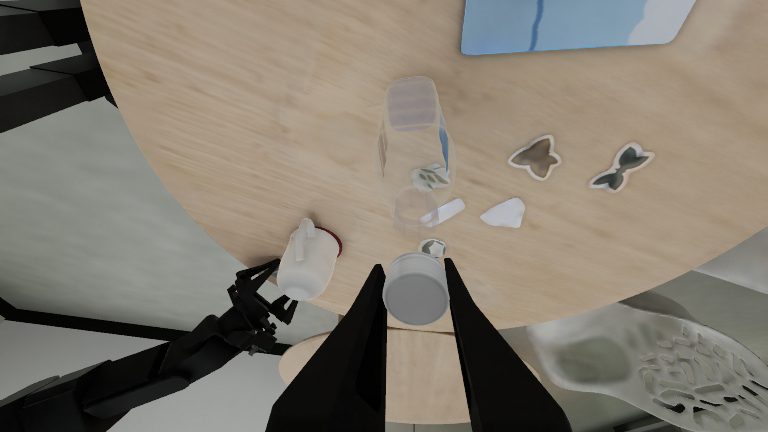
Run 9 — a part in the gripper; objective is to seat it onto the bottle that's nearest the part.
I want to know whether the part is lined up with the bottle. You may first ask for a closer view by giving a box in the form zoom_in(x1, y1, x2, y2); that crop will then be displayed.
zoom_in(300, 160, 500, 360)
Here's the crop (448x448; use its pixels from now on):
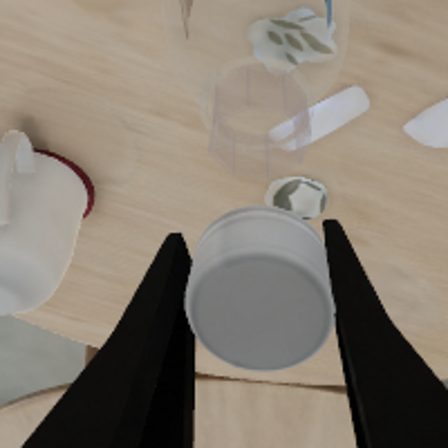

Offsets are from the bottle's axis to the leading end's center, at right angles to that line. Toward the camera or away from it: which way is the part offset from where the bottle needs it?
Away

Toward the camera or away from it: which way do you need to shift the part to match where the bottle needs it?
Toward

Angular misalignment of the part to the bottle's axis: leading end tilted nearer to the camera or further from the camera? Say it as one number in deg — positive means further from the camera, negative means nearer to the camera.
21

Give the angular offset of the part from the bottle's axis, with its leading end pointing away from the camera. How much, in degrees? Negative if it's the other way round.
21
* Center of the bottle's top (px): (258, 144)
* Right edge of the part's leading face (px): (326, 260)
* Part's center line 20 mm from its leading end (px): (259, 310)
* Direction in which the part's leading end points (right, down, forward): [0.13, -0.35, 0.93]
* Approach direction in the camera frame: [0.07, -0.66, 0.75]
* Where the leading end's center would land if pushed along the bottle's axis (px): (259, 185)
